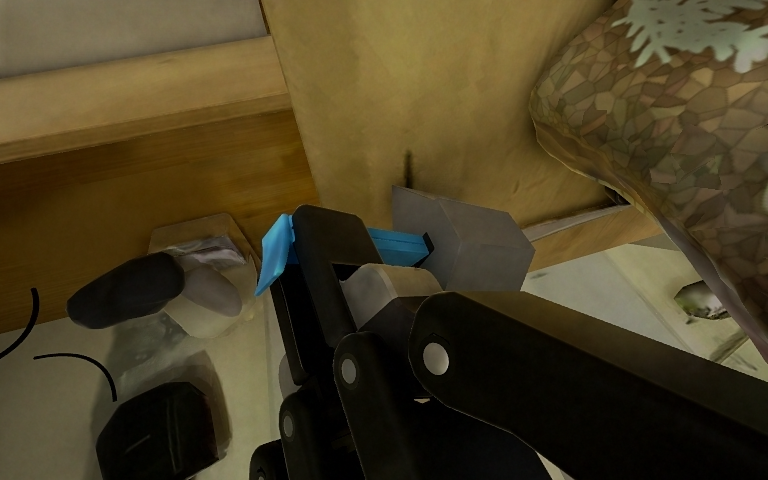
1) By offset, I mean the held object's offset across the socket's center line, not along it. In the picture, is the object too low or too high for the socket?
It's too low in the picture.
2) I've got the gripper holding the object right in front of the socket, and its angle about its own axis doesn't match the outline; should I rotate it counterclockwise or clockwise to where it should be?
Rotate it 8.2° counterclockwise.
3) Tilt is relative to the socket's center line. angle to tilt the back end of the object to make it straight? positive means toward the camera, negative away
-13.4°
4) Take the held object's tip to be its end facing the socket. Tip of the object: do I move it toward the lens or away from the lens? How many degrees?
Toward the lens, 13.4°
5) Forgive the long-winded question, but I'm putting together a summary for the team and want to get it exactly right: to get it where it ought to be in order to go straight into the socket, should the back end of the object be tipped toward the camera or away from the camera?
Away
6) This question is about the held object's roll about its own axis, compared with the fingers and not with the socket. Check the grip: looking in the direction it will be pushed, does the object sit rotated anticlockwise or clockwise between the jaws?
It sits rotated clockwise between the jaws.
